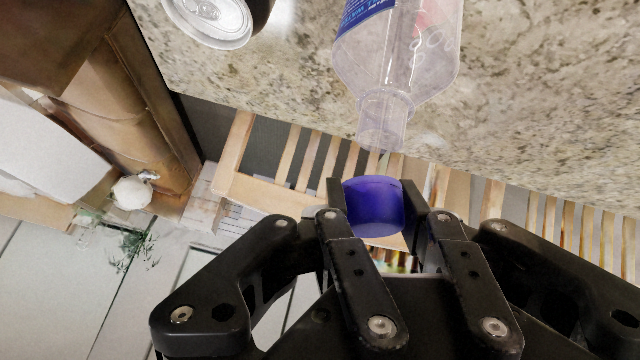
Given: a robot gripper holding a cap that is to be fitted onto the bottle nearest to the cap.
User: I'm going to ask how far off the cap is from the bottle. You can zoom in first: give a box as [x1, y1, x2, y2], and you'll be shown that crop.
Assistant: [270, 100, 460, 290]
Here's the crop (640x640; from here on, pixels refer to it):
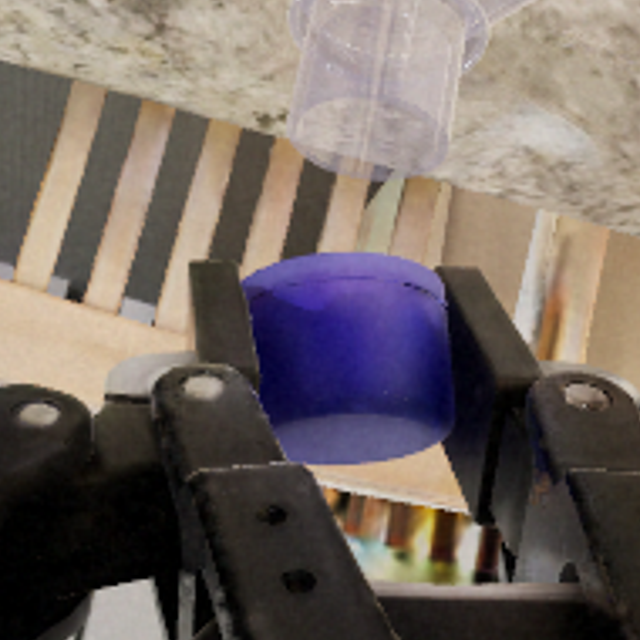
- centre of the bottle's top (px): x=366, y=138
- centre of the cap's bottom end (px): x=335, y=296
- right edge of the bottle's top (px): x=449, y=152
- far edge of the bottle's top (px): x=358, y=179
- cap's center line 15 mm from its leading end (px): x=341, y=393
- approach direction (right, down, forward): [0.23, -0.89, 0.39]
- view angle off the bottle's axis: 58 degrees
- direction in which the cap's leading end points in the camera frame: [0.00, -0.90, 0.43]
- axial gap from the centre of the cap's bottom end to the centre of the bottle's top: 26.5 mm
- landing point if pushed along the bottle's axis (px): x=363, y=145
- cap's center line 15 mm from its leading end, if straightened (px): x=317, y=391
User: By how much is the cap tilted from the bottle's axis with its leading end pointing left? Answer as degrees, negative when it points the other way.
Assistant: 13
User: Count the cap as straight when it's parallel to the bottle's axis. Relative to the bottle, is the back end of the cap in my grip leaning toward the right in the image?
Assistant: Yes
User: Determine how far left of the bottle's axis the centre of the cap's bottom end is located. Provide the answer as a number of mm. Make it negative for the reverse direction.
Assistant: 0.2
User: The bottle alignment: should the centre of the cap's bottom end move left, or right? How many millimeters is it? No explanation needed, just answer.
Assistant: 0.2 mm right
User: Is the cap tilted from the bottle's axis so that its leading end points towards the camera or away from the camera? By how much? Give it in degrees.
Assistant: 1 degree away
